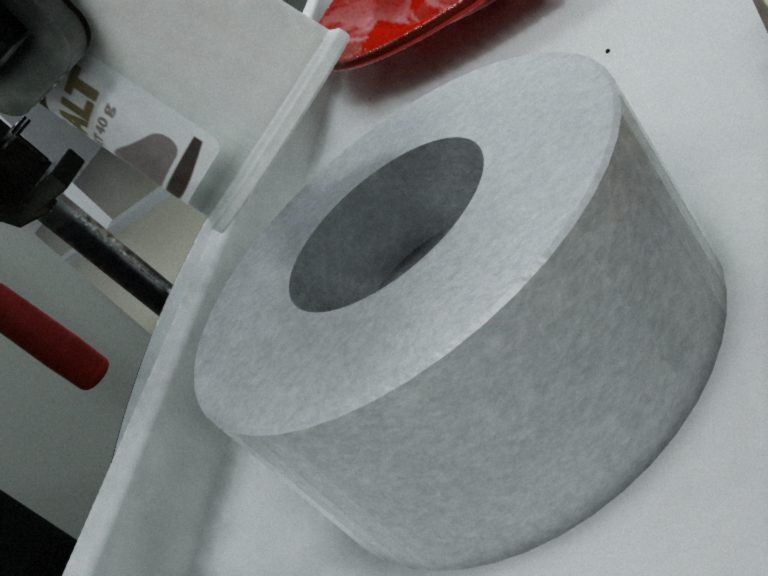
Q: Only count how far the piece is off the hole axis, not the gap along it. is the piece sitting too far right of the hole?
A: no
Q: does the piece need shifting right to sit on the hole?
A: yes
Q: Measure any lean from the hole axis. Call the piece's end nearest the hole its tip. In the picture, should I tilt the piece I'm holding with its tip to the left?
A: Yes
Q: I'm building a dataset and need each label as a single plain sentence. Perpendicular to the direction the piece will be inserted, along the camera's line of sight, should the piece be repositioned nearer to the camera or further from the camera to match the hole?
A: It should be repositioned nearer to the camera.
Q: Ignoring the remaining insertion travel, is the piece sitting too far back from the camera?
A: Yes.
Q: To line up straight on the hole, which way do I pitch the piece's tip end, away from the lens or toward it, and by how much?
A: Away from the lens, 12°
